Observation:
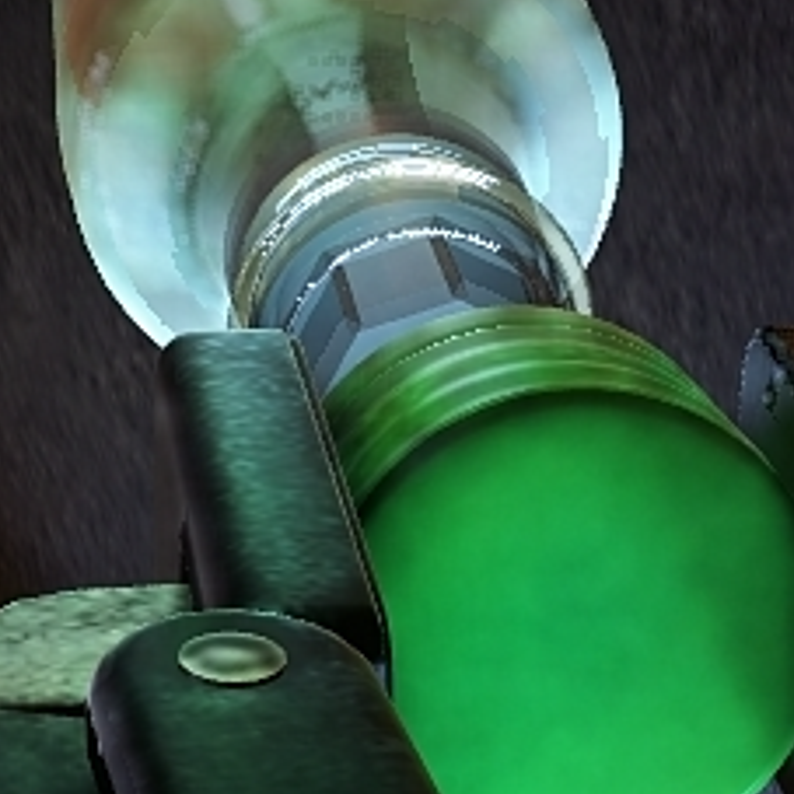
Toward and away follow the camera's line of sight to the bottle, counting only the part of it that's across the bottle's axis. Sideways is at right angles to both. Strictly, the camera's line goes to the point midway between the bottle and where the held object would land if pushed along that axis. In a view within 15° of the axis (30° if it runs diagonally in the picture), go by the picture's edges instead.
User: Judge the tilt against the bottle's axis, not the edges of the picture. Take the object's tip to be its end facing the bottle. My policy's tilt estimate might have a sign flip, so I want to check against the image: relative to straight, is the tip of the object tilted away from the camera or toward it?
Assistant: The tip is tilted away from the camera.
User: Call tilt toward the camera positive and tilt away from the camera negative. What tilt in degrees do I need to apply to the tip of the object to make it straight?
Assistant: +5°
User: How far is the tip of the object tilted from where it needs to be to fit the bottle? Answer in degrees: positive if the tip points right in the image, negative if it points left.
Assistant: -4°
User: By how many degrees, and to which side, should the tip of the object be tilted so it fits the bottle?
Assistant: 4° to the right
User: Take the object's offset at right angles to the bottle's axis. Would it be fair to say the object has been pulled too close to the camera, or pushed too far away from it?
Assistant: pulled
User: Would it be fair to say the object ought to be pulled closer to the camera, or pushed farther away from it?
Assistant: pushed
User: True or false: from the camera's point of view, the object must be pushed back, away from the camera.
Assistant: True
